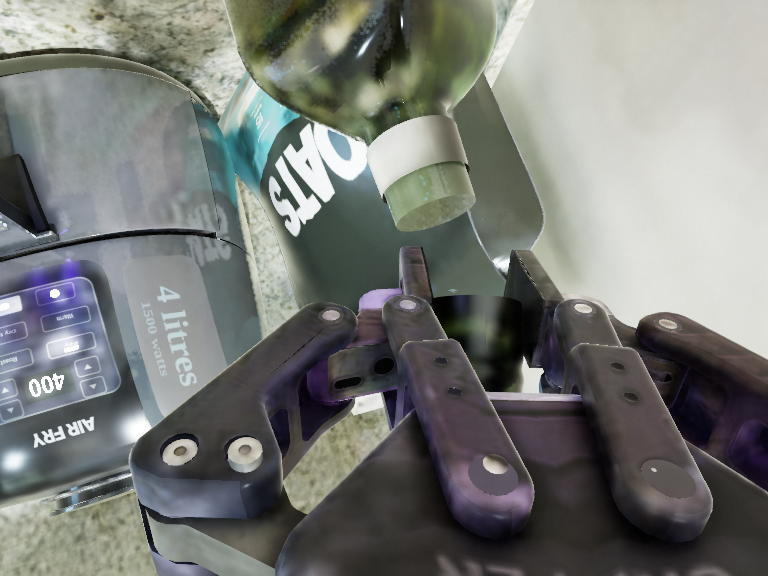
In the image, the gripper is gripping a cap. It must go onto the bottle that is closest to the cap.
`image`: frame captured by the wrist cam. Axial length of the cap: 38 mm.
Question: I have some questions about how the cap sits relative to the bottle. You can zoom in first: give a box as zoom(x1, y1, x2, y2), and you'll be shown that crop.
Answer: zoom(290, 150, 590, 450)
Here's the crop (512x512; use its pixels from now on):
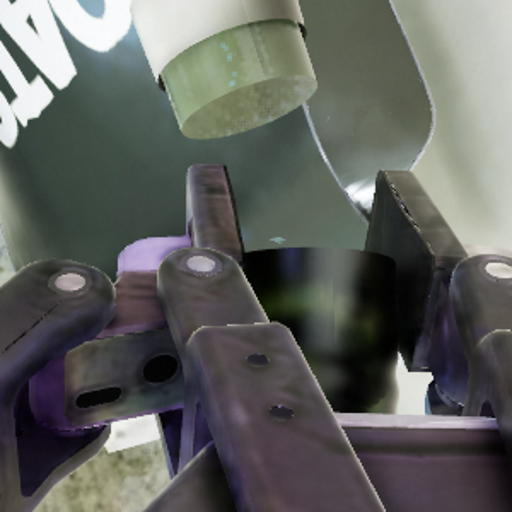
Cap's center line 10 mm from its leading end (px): (307, 321)
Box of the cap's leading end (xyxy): [220, 247, 395, 279]
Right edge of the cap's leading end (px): (395, 263)
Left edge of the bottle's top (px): (181, 133)
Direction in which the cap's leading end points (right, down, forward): [0.03, -0.98, 0.22]
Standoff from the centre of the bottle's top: 32 mm
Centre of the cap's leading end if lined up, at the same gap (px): (305, 269)
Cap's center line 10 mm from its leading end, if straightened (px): (325, 318)
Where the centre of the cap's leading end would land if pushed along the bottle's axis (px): (248, 99)
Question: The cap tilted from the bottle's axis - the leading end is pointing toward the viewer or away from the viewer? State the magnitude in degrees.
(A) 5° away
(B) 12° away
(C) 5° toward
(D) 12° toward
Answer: A
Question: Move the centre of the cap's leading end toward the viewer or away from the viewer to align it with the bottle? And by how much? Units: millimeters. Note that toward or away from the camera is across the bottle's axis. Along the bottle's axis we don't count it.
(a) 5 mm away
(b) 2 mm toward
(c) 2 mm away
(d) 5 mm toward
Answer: a
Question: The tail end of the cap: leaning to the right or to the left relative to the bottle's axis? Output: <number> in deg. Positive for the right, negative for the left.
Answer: -18
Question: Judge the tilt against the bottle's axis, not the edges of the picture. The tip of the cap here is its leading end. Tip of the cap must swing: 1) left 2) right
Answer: 1
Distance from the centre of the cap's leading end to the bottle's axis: 5 mm
